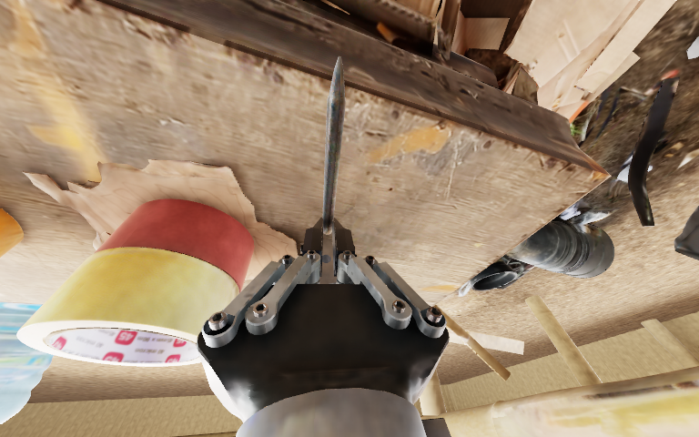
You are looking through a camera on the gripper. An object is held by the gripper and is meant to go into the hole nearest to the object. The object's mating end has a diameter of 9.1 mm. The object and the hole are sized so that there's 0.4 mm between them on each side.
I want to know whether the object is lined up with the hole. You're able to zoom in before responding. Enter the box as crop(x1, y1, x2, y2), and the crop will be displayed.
crop(280, 190, 380, 290)
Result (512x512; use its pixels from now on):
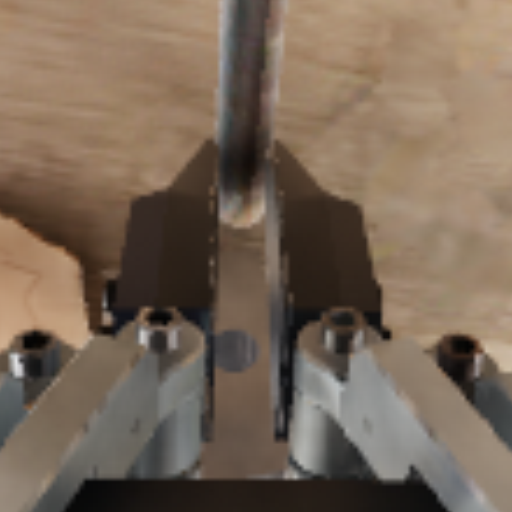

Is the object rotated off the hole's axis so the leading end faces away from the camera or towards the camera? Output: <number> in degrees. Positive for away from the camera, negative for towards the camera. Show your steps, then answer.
Leading end at [239, 209]
30 mm back along its center line: [247, 102]
If it were straight, that would be at [249, 83]
The difference has a component of 17.1 px towards the camera
At about 4.28 px/mm, that's 17.1 / 4.28 = 4.0 mm
Its back end leans asin(4.0 / 30) = 8° that way, so its leading end points away from the camera
Answer: 8

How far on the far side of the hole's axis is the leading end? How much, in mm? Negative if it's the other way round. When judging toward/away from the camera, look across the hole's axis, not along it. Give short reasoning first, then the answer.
Leading end at [239, 209], hole at [233, 350]
Gap along the axis ≈ 30.7 mm
Pushed straight in, it lands at [231, 312]
Its miss has a component of 37.4 px away from the camera
Scale that way ≈ 4.26 px/mm
Offset = 37.4 / 4.26 = 8.8 mm
Answer: 8.8

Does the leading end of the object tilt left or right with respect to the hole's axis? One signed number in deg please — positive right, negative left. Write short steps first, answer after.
Leading end at [239, 209]
30 mm back along its center line: [247, 102]
If it were straight, that would be at [249, 83]
The difference has a component of 0.4 px left
At about 6.39 px/mm, that's 0.4 / 6.39 = 0.1 mm
Its back end leans asin(0.1 / 30) = 0° that way
Answer: 0

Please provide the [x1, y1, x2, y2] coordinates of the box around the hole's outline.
[207, 329, 258, 372]

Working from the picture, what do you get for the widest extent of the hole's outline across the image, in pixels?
52 px

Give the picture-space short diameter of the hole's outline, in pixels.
43 px

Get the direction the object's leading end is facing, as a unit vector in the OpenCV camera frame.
[-0.12, 0.61, 0.79]

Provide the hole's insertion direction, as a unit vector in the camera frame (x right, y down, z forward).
[-0.13, 0.71, 0.70]

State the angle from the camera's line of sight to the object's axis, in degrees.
34°

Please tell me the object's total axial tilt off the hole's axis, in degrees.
8°
